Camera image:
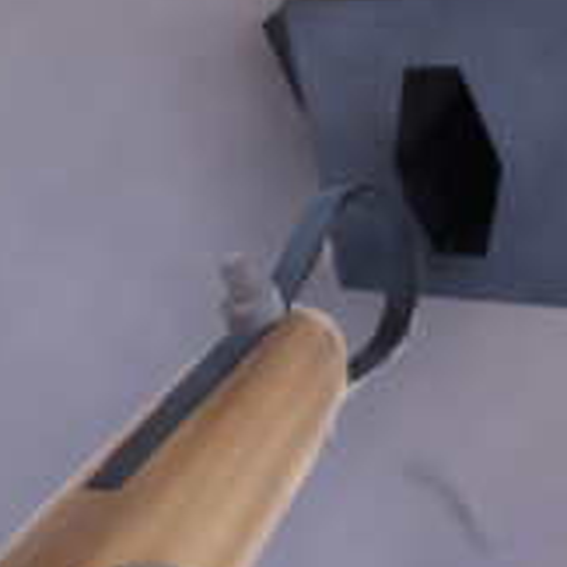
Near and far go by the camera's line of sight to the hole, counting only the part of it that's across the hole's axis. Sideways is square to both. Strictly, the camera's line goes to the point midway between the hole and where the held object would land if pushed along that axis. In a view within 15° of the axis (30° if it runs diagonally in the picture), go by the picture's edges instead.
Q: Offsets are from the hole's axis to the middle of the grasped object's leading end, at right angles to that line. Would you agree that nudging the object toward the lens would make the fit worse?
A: No
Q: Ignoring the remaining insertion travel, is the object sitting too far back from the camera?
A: Yes.
